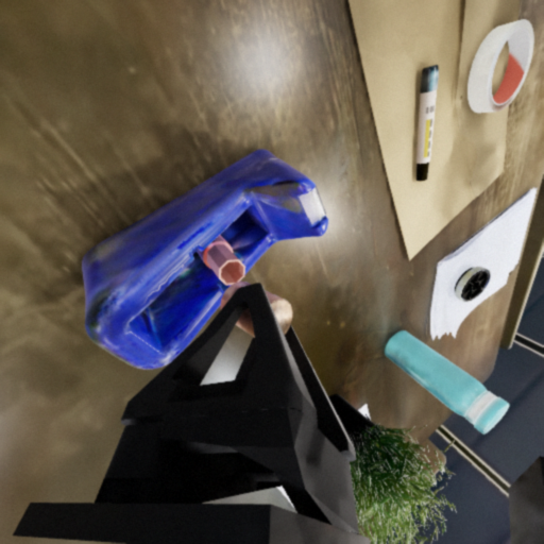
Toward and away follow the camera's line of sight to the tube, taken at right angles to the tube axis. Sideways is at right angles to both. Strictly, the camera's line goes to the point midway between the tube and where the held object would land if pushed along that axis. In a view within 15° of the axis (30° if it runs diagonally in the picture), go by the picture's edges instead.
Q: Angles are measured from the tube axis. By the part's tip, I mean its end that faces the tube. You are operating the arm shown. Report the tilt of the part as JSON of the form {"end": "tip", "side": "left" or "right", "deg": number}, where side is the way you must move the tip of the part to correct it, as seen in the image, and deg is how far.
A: {"end": "tip", "side": "right", "deg": 16}
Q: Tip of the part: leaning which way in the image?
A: Left
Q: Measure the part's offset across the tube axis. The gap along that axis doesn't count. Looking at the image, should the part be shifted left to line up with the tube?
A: No
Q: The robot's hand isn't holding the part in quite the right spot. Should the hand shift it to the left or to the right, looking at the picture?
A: It should shift it to the right.
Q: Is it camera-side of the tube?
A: No.
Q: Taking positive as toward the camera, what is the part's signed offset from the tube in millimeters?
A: -3 mm
